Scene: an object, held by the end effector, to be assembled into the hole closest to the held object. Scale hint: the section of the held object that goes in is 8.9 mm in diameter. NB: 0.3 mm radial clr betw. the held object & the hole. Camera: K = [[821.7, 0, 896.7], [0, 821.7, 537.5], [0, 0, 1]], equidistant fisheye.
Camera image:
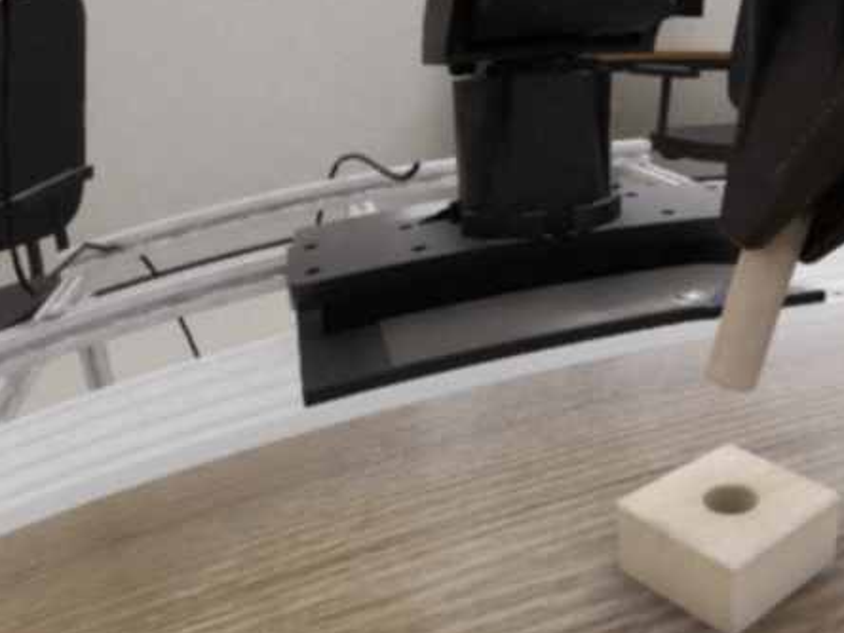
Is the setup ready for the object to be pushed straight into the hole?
No. Tilt the object's tail end 15 degrees to the left and 7 degrees nearer to the camera, pivoting on its leading end. Shift the object 1 mm to the right and 1 mm further from the camera. Then slide it straight in.

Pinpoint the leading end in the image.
[729, 381]

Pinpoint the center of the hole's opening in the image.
[730, 497]

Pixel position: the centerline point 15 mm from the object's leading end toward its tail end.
[757, 295]

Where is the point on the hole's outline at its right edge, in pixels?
[758, 497]

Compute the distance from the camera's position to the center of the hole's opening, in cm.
14.7 cm

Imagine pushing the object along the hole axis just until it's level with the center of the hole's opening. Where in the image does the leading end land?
[726, 499]

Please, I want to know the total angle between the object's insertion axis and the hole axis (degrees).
17 degrees
